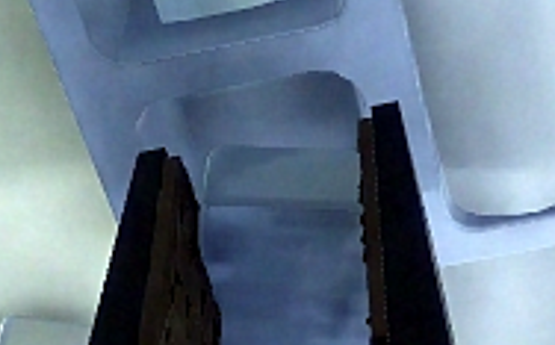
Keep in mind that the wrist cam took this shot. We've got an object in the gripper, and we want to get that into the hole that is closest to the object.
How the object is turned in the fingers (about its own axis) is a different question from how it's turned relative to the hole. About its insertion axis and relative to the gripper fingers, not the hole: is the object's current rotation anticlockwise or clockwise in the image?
clockwise
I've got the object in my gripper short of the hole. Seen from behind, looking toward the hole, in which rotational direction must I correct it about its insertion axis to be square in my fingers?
Counter-clockwise
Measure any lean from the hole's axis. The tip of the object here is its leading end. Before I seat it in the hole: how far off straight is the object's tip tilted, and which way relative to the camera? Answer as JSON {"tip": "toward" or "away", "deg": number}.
{"tip": "away", "deg": 3}
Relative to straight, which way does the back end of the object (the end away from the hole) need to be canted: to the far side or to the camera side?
Far side
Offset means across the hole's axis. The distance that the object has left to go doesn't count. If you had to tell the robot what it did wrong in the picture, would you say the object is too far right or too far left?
I'd say it's too far right.
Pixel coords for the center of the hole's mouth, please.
x=265, y=176
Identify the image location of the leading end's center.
x=295, y=228
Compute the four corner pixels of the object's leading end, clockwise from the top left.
x=208, y=139, x=389, y=146, x=375, y=310, x=208, y=304
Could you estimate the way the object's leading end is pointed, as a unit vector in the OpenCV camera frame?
[-0.03, -0.49, 0.87]
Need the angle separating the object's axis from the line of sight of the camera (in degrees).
36 degrees
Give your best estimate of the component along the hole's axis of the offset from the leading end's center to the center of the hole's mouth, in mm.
13.7 mm
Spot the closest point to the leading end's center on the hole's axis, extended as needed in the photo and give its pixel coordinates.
x=262, y=228
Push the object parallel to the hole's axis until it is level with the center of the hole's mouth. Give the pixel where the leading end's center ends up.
x=296, y=176
